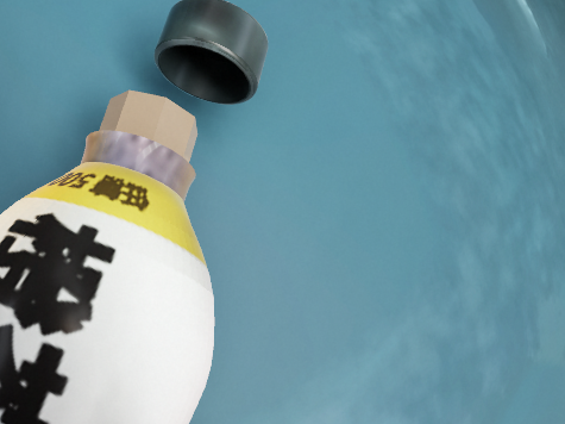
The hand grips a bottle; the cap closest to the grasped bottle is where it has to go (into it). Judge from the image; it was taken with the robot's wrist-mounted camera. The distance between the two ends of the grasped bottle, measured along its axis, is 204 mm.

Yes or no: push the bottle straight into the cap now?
No. Swing the bottle's rear end 3° left, pivoting on its leading end. Move the bottle 9 mm right. Then push it straight in.
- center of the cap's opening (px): [204, 75]
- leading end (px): [154, 115]
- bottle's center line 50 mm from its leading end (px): [91, 296]
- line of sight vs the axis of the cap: 59°
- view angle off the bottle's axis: 65°

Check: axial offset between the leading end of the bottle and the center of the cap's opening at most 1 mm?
no
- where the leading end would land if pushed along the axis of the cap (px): [174, 63]
